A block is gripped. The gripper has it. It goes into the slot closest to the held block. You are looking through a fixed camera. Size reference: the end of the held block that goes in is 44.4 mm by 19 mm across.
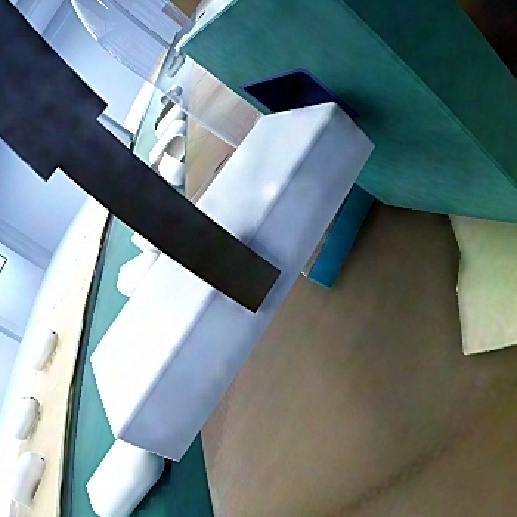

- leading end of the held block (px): [313, 126]
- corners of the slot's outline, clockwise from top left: [242, 87], [302, 70], [355, 115], [284, 121]
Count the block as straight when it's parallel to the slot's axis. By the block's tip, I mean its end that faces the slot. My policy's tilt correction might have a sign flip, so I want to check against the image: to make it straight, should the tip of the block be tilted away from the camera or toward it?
The tip should be tilted toward the camera.
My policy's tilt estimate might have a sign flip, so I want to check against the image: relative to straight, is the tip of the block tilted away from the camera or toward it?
The tip is tilted away from the camera.
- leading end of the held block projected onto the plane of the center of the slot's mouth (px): [325, 106]
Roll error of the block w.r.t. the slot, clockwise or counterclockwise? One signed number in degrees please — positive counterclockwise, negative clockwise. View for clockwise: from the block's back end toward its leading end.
-1
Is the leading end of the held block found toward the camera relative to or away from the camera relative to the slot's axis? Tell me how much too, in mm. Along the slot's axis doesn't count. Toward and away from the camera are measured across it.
10.9 mm toward
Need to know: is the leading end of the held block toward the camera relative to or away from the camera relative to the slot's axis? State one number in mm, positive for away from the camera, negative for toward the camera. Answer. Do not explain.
-10.9
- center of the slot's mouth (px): [292, 100]
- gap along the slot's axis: 8.2 mm
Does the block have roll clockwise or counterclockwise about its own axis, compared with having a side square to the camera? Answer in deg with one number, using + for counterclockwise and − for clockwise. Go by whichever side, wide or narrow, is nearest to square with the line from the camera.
-25
